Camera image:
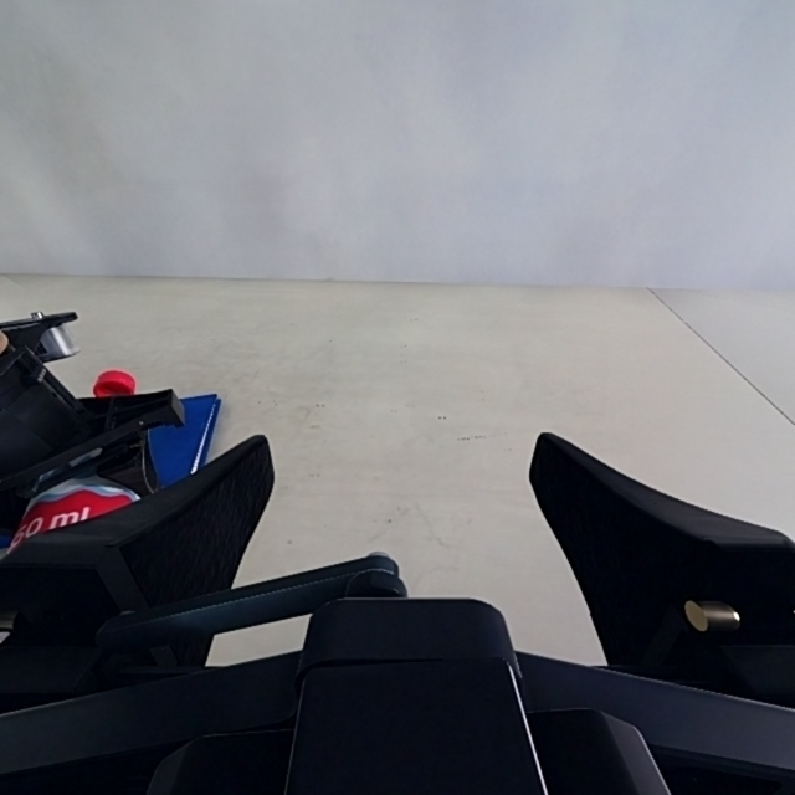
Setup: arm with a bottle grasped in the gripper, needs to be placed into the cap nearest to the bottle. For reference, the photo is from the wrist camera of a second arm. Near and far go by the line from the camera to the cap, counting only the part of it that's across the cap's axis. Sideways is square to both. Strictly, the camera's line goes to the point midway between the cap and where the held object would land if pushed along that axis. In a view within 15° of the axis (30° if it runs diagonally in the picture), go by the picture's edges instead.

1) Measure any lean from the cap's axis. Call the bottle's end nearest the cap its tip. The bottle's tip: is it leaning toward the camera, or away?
away
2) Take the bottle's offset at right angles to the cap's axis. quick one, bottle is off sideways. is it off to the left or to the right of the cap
to the right
